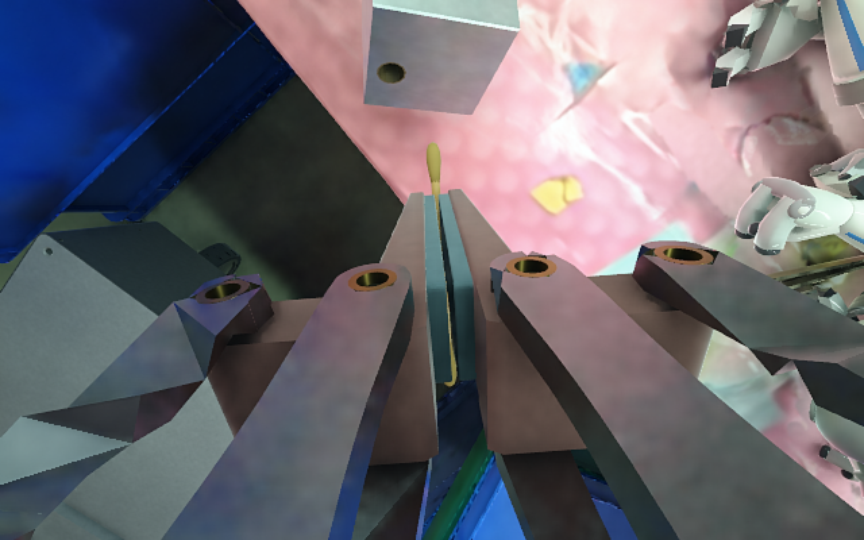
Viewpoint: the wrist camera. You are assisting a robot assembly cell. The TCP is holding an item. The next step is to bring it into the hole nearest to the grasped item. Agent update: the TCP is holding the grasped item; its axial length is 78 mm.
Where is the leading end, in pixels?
(432, 142)
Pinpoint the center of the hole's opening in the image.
(391, 73)
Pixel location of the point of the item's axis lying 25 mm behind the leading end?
(437, 218)
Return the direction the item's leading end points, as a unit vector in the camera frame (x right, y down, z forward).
[-0.07, -0.99, 0.07]
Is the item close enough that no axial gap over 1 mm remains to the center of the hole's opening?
No
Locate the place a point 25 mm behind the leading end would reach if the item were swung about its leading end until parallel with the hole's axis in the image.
(437, 215)
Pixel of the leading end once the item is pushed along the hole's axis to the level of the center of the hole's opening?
(428, 80)
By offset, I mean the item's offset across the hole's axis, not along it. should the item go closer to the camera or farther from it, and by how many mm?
closer to the camera, 3.9 mm
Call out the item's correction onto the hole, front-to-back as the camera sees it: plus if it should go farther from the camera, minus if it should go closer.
-3.9 mm
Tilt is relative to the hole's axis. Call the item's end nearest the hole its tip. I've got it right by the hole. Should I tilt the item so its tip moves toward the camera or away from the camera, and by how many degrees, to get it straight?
Tip away from the camera, 7°
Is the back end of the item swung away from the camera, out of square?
Yes
